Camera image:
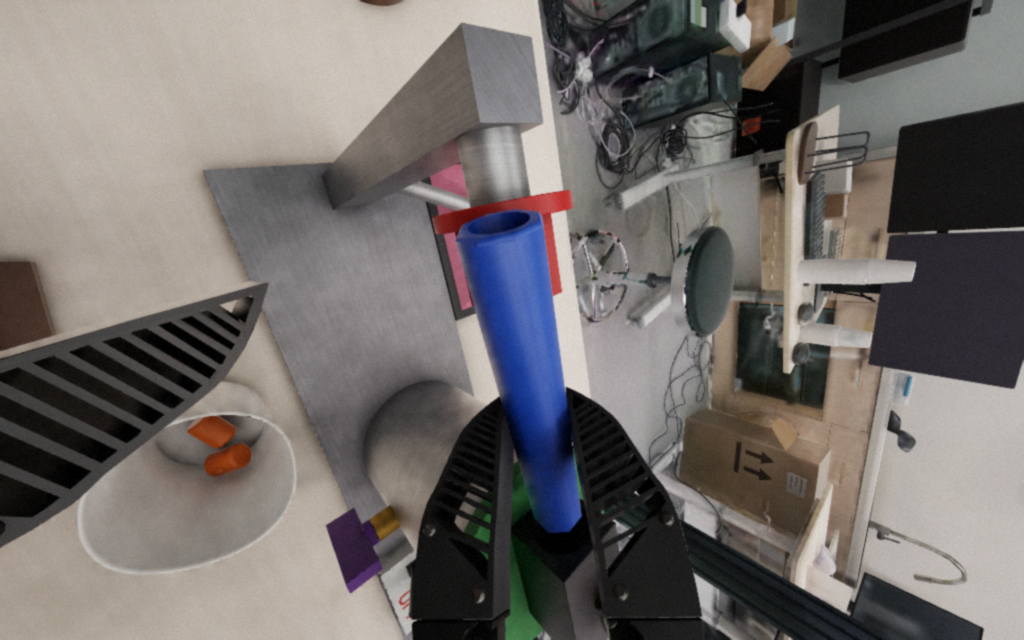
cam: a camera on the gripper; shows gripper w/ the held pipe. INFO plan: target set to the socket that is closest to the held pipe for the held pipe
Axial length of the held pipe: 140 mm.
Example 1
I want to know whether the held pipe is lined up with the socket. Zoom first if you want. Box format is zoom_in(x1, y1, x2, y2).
zoom_in(430, 310, 760, 640)
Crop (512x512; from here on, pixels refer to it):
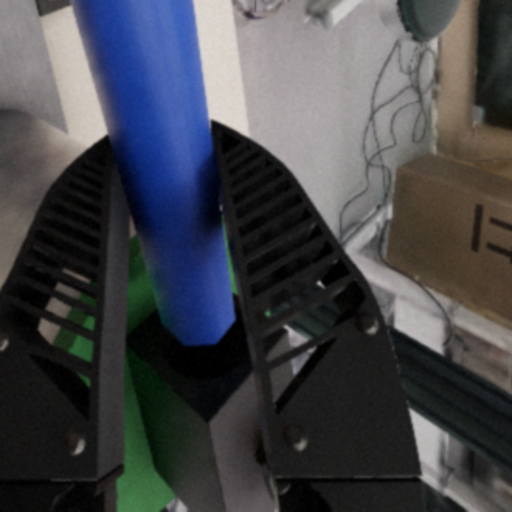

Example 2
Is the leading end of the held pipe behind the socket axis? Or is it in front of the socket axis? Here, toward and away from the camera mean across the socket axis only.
In front

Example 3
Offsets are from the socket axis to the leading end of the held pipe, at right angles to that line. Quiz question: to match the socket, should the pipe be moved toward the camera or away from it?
Away from it

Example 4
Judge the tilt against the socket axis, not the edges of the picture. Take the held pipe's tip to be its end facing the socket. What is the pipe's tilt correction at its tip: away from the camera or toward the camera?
The tip needs 15° toward the camera.

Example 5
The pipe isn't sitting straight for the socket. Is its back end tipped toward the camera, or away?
Toward
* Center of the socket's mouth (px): (203, 334)
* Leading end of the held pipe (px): (197, 308)
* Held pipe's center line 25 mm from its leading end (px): (188, 262)
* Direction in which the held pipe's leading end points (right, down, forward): [0.18, 0.82, 0.54]
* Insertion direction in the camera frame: [0.18, 0.93, 0.31]
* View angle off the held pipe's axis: 27°
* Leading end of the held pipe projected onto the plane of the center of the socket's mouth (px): (203, 341)
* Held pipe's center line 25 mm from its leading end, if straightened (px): (186, 244)
